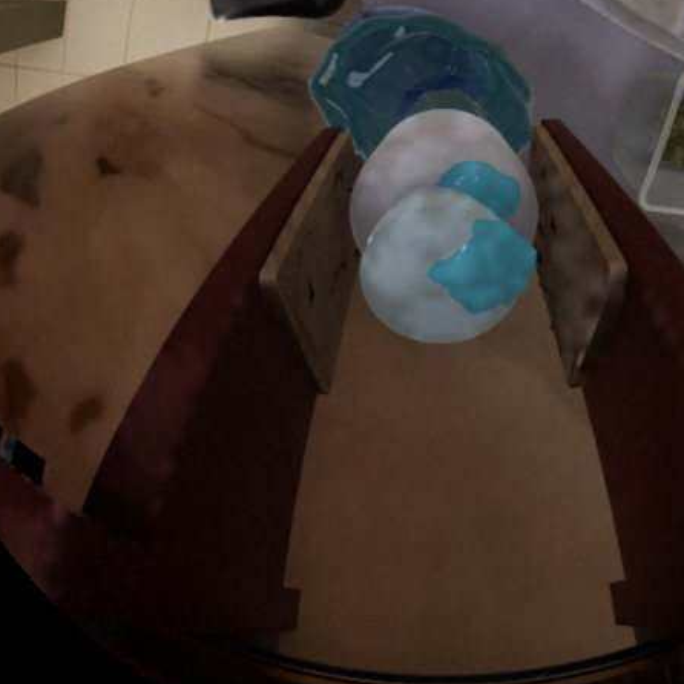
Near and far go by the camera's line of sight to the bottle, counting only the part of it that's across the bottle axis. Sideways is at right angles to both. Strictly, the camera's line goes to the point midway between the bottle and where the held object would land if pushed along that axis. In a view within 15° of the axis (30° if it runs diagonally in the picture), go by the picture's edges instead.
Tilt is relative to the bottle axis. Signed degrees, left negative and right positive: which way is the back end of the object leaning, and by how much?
-6°

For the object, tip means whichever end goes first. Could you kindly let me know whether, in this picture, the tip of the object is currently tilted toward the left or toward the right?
The tip is tilted toward the right.

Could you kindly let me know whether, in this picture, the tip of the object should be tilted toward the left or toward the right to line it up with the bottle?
The tip should be tilted toward the left.

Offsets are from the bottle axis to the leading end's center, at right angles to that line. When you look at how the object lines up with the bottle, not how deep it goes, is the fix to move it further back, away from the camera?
Yes

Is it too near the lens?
Yes

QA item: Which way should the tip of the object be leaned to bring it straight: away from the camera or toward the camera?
The tip should be leaned 12° toward the camera.

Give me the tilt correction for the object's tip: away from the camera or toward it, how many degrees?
Toward the camera, 12°

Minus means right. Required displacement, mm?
-6.1 mm

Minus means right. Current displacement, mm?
6.1 mm
